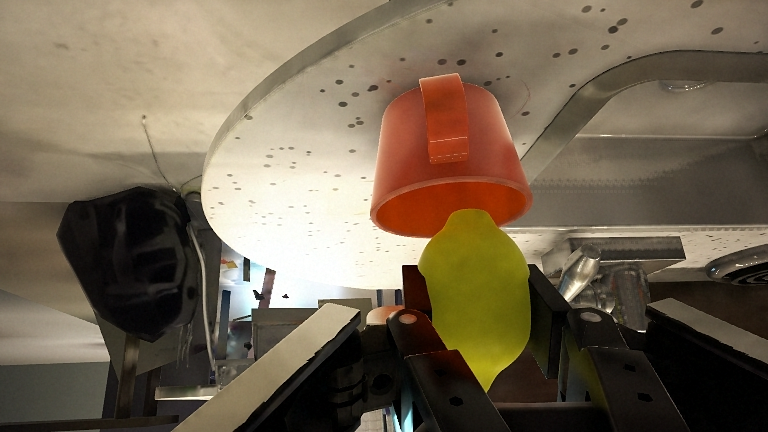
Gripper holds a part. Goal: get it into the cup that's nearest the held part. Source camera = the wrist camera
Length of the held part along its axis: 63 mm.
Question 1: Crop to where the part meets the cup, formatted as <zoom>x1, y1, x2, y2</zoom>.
<zoom>360, 132, 660, 432</zoom>
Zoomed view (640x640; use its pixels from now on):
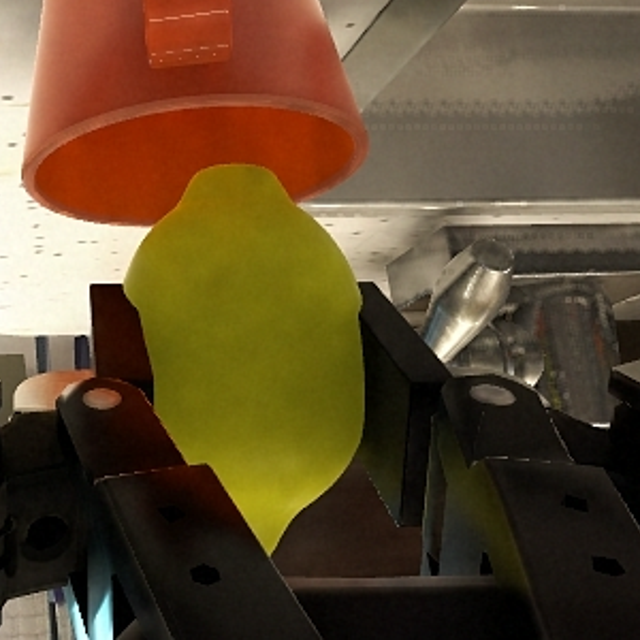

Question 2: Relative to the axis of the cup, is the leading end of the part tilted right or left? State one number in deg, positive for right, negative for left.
+4

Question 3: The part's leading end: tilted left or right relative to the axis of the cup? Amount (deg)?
Right, 4°

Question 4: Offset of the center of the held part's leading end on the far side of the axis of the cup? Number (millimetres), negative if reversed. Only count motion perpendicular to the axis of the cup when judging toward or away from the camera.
-2.6

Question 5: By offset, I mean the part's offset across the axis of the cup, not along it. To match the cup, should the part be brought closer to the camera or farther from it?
Farther

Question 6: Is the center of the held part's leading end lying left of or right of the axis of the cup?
Right

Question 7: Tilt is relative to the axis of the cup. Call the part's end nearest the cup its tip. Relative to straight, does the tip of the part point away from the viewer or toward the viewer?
toward

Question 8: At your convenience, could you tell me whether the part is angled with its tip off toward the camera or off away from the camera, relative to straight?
Toward

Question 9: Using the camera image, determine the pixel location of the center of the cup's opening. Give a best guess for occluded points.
(192, 174)

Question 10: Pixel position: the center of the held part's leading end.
(233, 166)

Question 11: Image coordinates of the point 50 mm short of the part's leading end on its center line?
(246, 481)

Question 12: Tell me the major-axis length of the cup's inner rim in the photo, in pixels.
323 px

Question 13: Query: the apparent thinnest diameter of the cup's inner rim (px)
112 px

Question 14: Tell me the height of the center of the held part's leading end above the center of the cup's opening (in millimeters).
0.4 mm

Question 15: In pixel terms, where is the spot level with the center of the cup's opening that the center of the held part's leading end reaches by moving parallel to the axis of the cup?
(232, 164)

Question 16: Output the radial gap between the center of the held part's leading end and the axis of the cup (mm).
7.3 mm
